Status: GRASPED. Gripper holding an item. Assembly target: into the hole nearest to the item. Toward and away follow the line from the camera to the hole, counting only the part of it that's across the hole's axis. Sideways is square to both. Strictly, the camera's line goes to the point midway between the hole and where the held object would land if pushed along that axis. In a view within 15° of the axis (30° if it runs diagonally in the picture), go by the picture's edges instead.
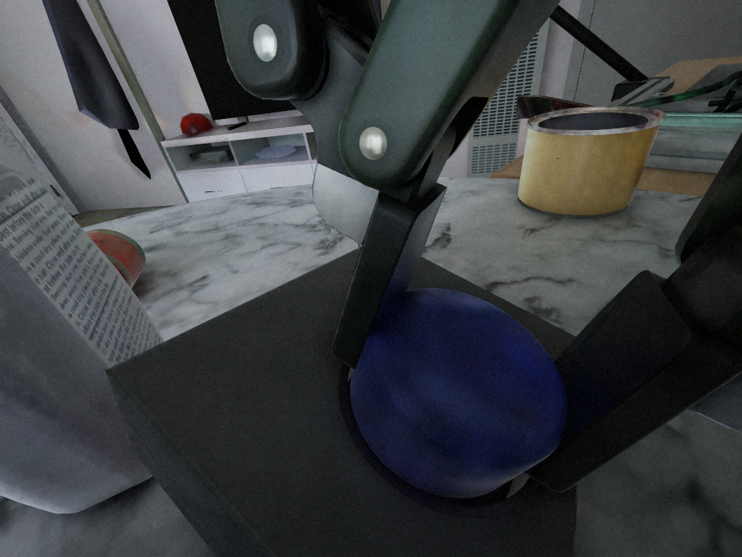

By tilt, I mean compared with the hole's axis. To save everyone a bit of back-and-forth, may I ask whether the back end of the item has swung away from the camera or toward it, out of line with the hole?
Toward
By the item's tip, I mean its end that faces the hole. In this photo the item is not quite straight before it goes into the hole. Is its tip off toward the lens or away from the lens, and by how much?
Away from the lens, 3°
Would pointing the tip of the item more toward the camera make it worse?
No
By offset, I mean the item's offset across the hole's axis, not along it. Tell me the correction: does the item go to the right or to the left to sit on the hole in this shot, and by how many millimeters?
To the right, 0.8 millimeters
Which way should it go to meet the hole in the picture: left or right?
Right
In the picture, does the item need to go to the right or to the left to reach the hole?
It needs to go to the right.
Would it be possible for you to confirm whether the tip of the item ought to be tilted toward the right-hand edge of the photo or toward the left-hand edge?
It ought to be tilted toward the right-hand edge.
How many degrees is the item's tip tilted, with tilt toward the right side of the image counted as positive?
-3°
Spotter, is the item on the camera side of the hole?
Yes
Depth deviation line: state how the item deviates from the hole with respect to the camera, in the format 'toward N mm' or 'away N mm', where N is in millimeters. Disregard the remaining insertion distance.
toward 3.8 mm
